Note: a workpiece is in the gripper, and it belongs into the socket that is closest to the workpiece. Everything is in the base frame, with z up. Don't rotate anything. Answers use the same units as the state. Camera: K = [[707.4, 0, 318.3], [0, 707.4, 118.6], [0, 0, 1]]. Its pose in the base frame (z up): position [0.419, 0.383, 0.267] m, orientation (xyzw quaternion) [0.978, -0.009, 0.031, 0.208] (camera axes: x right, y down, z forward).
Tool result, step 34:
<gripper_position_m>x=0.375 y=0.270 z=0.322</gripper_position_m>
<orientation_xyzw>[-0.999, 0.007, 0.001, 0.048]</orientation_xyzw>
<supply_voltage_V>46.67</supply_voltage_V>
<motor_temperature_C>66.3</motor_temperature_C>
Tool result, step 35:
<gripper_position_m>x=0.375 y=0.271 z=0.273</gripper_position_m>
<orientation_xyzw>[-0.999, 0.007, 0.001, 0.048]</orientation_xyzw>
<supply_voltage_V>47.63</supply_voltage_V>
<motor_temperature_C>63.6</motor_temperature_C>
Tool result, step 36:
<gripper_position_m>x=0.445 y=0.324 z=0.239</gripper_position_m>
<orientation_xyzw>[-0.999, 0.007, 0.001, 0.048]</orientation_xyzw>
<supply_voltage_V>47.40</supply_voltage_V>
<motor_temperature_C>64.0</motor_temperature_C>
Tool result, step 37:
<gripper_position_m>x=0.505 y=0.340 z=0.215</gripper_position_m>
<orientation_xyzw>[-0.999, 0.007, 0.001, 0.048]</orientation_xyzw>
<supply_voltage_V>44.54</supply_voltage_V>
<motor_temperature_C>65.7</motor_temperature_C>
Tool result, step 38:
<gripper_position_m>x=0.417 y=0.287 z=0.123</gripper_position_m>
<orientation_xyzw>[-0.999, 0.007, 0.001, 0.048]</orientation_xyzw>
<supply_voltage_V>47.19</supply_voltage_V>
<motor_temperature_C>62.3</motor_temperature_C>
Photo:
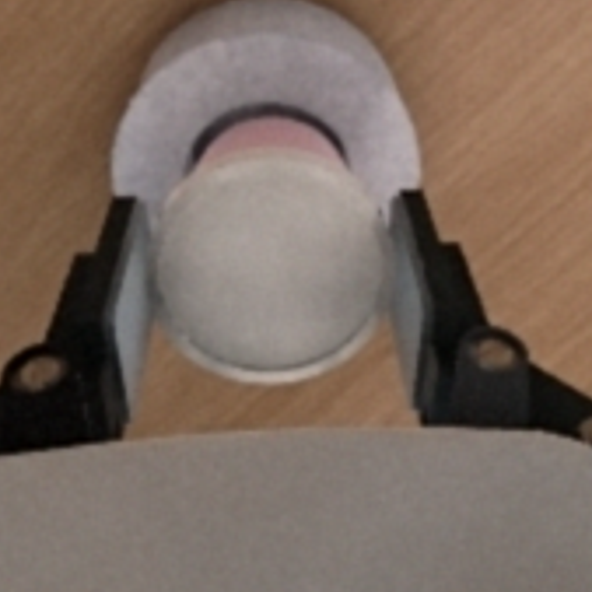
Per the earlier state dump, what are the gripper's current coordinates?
x=0.417 y=0.287 z=0.123
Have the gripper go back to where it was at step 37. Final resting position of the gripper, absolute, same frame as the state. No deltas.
x=0.505 y=0.340 z=0.215
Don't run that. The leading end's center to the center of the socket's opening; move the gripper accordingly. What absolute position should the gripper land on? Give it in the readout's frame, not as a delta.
x=0.416 y=0.287 z=0.117
